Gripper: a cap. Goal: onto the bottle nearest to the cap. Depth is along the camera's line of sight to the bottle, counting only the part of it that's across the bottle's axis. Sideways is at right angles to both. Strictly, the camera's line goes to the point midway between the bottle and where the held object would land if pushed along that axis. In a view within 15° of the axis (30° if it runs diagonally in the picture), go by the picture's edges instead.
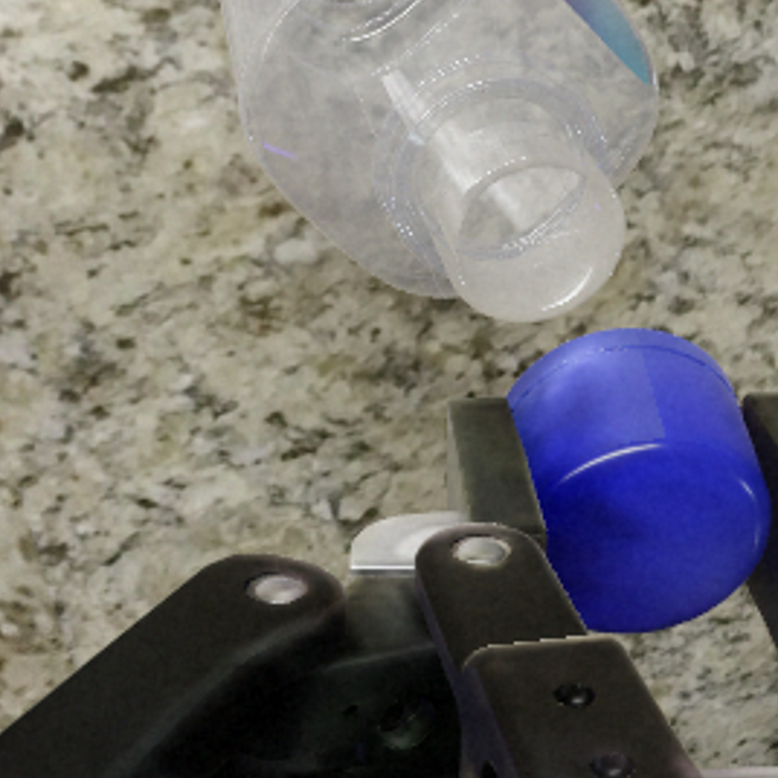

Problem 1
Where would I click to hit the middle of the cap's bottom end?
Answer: [616, 430]

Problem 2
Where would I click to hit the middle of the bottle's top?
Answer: [536, 240]

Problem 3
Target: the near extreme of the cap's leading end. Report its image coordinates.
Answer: [566, 340]

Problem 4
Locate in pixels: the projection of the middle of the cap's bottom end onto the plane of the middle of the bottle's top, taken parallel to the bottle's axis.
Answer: [564, 334]

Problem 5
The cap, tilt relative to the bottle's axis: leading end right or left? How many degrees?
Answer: right, 8 degrees

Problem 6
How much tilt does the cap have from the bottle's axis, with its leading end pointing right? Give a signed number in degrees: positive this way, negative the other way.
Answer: 8

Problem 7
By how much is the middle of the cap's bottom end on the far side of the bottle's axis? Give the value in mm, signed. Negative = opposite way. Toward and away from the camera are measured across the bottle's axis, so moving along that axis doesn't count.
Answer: 15

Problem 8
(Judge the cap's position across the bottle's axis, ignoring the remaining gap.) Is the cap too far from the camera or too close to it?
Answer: Too far from the camera, by 15 mm.
